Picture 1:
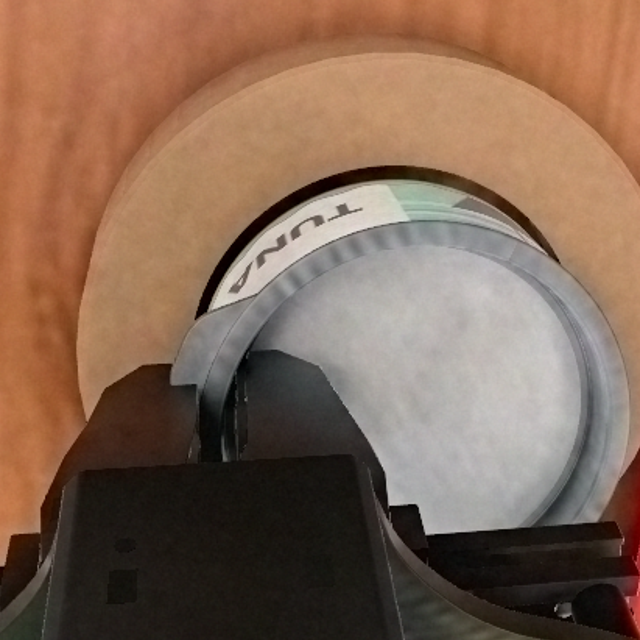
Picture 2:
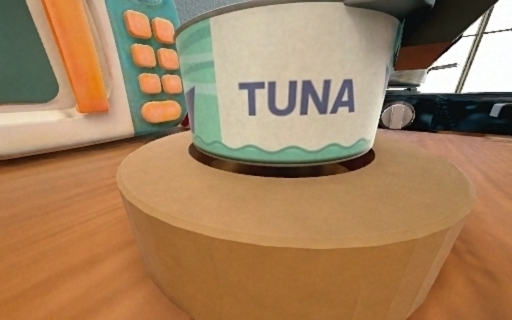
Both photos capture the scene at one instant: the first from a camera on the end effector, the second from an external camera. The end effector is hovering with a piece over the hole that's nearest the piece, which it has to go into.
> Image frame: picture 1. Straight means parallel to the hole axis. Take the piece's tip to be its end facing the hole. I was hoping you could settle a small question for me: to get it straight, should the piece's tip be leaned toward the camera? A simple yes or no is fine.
Yes

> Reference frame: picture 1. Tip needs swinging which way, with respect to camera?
Toward the camera.

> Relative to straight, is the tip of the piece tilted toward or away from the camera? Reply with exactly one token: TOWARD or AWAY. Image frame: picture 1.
AWAY
